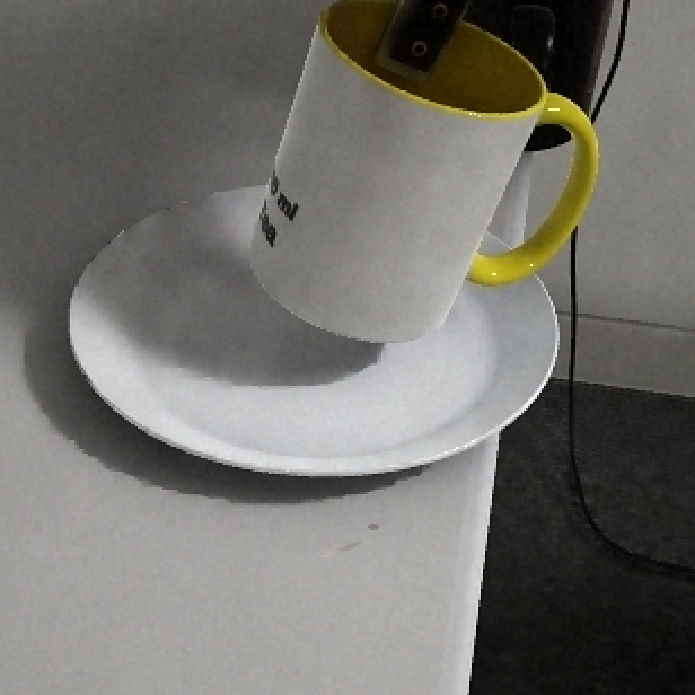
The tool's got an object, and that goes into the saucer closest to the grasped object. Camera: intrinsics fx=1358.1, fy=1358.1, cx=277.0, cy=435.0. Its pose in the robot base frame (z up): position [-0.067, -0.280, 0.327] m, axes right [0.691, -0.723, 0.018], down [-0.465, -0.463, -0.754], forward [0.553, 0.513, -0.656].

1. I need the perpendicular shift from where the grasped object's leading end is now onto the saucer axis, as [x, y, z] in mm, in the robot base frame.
[-7.6, 9.5, 0.0]
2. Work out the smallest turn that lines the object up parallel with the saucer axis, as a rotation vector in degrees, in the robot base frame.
[-10, -11, 0]
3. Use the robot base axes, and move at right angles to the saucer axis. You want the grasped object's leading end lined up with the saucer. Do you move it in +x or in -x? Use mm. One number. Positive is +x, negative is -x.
-7.6
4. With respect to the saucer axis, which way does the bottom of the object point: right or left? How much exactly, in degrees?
Left, 15°
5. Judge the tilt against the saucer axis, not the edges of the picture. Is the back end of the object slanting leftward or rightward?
It slants rightward.
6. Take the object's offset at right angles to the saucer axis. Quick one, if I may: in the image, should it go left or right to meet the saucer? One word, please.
left
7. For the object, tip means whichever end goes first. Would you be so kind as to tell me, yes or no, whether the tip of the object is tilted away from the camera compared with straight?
No
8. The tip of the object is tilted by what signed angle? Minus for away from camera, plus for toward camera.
+2°
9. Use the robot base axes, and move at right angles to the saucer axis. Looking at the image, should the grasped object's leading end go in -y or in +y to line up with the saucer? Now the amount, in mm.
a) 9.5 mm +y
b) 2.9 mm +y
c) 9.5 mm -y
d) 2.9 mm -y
a
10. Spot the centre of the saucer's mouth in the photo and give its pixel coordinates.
(314, 308)
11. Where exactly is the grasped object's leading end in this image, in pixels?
(347, 280)
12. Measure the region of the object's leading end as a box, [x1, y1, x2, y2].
[247, 221, 445, 345]
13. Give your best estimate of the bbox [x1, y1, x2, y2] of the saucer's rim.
[77, 185, 552, 467]
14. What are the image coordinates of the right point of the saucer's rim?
(552, 320)
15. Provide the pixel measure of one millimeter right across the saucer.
2.6
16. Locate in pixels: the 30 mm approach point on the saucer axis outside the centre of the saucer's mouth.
(317, 242)
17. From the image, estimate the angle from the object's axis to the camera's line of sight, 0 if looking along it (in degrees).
59°
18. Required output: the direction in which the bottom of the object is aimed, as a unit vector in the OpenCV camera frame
[-0.28, 0.74, 0.61]
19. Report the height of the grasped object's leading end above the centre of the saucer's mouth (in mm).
14.1 mm
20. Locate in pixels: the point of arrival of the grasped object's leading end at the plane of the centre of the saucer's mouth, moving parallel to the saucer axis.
(346, 310)
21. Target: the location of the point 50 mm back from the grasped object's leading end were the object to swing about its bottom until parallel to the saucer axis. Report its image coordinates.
(355, 164)
